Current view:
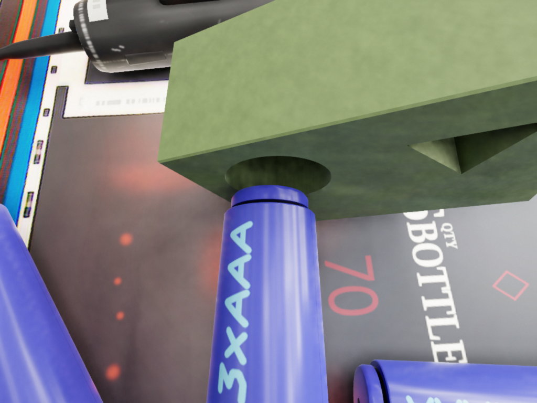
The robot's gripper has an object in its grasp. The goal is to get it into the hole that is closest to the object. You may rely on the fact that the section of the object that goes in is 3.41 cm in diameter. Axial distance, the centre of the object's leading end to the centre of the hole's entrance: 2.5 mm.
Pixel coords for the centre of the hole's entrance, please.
(277,179)
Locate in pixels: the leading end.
(269,195)
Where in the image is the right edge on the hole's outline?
(330,180)
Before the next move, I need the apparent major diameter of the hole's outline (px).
106 px
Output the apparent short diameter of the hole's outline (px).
41 px
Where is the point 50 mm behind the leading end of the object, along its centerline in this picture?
(268,345)
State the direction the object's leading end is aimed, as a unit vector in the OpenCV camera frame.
[0.01, -0.95, 0.31]
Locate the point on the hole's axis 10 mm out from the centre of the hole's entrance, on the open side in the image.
(277,208)
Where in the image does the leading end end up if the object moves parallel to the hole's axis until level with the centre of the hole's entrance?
(269,188)
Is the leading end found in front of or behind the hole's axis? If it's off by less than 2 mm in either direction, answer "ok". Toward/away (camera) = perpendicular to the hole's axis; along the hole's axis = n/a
behind
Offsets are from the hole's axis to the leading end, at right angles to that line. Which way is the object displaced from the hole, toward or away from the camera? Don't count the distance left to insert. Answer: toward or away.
away
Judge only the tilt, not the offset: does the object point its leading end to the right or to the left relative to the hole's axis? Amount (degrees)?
0 degrees
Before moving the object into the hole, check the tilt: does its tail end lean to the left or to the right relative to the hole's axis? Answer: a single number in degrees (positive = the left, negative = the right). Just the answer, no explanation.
0
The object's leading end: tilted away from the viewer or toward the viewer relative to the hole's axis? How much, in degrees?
0 degrees
